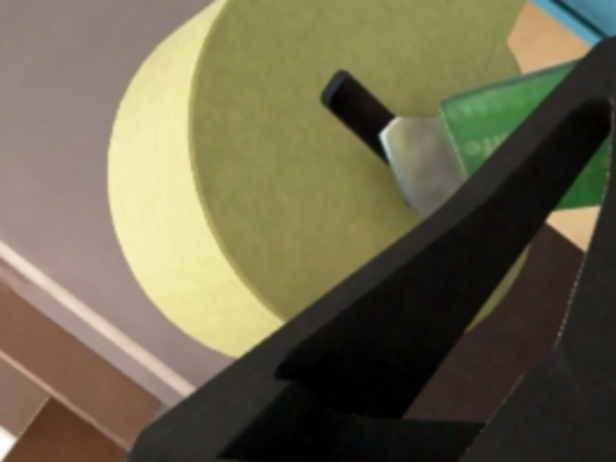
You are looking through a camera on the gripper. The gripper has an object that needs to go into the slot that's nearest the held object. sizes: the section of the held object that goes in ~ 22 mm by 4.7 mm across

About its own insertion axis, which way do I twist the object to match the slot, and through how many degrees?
Counterclockwise, through 22 degrees.
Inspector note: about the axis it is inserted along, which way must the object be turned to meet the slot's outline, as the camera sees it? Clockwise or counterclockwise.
counterclockwise
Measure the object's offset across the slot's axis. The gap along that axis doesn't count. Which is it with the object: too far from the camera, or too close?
Too close to the camera, 5 mm.
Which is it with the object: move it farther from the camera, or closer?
Move it farther from the camera, 5 mm.
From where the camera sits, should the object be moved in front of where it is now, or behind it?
behind
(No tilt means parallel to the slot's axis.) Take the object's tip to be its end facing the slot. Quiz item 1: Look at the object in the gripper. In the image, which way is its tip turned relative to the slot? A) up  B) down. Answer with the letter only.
A
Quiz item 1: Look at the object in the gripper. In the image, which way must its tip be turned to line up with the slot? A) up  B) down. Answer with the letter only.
B
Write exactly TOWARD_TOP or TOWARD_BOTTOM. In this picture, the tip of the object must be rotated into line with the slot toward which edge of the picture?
TOWARD_BOTTOM
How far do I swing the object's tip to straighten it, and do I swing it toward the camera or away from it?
7°, away from the camera
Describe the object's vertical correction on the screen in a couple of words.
Move it up
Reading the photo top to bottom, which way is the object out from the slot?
Toward the bottom
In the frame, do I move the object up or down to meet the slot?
up
